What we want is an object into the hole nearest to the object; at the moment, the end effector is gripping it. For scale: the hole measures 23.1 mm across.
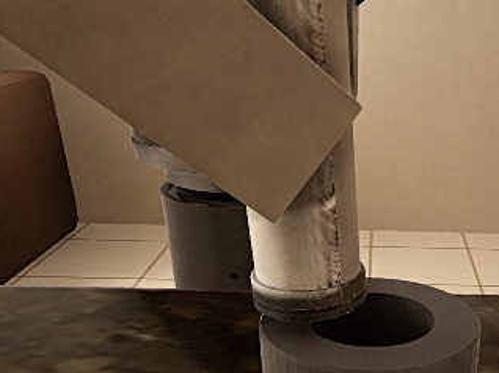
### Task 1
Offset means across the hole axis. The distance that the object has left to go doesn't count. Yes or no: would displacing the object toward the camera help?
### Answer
Yes

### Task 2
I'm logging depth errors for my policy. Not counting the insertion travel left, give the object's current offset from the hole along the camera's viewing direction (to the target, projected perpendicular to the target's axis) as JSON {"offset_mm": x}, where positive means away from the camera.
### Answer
{"offset_mm": 3}

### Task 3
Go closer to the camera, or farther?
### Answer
Closer.

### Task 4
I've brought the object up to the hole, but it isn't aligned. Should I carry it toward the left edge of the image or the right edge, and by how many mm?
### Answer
The right edge, 11 mm

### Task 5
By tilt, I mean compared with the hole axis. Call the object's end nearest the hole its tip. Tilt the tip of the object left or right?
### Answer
Left

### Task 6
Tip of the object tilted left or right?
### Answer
Right

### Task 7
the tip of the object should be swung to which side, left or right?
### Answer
left
